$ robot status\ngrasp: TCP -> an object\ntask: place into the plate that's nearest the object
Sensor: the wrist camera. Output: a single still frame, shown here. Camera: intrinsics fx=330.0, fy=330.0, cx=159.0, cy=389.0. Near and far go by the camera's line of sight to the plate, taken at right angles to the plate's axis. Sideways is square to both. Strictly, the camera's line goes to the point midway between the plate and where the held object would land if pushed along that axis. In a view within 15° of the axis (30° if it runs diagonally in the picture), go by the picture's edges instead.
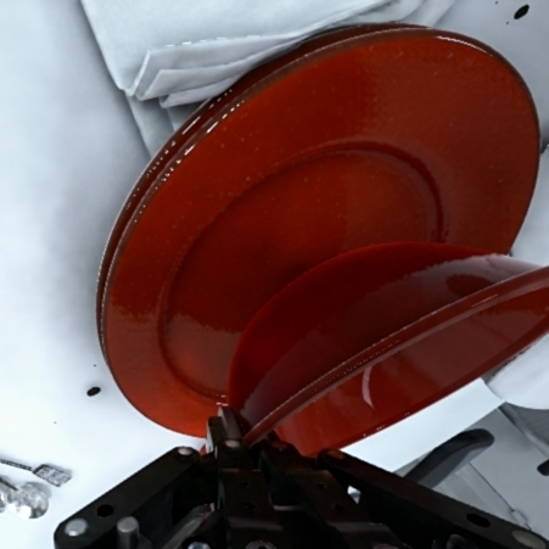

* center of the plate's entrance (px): [306, 324]
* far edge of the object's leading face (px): [330, 343]
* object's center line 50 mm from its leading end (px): [365, 389]
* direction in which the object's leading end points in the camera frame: [-0.33, -0.81, 0.48]
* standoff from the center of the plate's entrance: 14.8 mm
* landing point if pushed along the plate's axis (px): [299, 305]
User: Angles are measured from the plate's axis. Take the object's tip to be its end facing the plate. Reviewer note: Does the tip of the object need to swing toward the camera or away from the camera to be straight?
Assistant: The tip needs to swing 14.2° away from the camera.
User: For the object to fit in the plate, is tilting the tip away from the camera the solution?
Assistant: Yes
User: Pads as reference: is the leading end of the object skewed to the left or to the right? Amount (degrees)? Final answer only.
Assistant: left, 20.8 deg
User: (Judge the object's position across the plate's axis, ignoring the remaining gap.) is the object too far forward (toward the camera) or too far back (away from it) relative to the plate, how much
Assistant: too far forward, 18.0 mm
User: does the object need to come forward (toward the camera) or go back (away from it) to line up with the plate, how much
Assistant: back, 18.0 mm
